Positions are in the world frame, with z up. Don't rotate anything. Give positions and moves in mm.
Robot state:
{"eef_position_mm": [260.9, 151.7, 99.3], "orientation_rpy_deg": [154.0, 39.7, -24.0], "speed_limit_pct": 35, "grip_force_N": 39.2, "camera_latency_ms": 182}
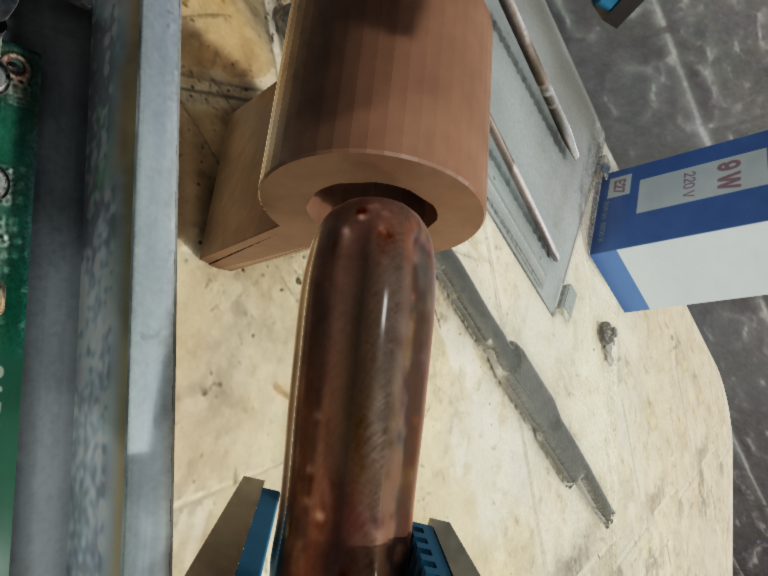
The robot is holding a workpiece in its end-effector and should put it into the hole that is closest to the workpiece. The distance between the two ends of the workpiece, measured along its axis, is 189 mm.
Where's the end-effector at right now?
[260.9, 151.7, 99.3]
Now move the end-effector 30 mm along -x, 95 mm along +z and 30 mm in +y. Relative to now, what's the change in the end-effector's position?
[-30.0, 30.0, 95.0]
